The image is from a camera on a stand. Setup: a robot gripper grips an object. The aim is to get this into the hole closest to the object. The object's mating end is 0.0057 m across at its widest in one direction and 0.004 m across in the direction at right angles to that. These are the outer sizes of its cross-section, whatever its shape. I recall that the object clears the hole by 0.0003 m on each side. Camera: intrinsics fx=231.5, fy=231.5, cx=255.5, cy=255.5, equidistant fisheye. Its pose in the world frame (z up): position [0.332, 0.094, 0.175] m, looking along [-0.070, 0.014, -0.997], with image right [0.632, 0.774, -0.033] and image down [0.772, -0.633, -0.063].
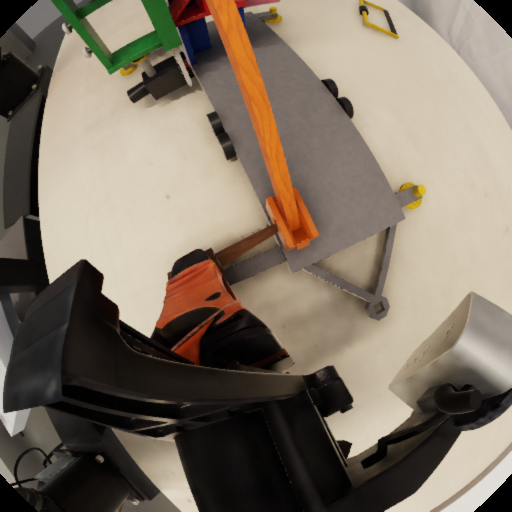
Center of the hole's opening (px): (275,223)
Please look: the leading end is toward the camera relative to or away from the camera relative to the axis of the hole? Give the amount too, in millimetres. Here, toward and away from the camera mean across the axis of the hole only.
Unclear from this view: somewhere between 18.0 mm toward and 4.0 mm away. A closer look or another angle would help.
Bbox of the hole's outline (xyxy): [272, 216, 278, 230]
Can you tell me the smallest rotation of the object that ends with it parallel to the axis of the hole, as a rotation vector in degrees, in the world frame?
[4, -1, -5]
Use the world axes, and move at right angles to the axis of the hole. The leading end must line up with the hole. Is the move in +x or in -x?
-x
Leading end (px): (276,227)
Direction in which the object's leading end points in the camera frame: [0.87, -0.49, 0.06]
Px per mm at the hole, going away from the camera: 0.2
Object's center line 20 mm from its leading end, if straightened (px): (246,241)
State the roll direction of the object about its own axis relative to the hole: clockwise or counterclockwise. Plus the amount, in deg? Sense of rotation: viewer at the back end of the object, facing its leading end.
Hard to tell from this view: somewhere between 15 degrees clockwise and 35 degrees counterclockwise. I'd look again from closer, or from another side.
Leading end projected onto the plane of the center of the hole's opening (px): (278,227)
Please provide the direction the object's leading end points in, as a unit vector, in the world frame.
[0.16, 0.98, -0.06]
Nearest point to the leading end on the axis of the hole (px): (274,224)
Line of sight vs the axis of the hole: 83 degrees
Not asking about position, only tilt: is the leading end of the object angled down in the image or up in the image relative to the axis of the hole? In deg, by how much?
5 degrees up
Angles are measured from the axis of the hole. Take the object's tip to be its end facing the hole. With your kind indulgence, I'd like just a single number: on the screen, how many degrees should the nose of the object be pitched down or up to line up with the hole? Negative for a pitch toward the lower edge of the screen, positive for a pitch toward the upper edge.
-5°
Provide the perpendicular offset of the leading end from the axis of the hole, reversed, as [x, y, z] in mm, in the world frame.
[-2.9, 0.8, -2.8]
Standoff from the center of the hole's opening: 1.2 mm
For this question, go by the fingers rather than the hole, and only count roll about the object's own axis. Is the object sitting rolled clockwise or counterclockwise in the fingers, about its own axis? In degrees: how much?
Hard to tell from this view: probably between 19 degrees clockwise and 31 degrees counterclockwise. I'd look again from closer, or from another side.
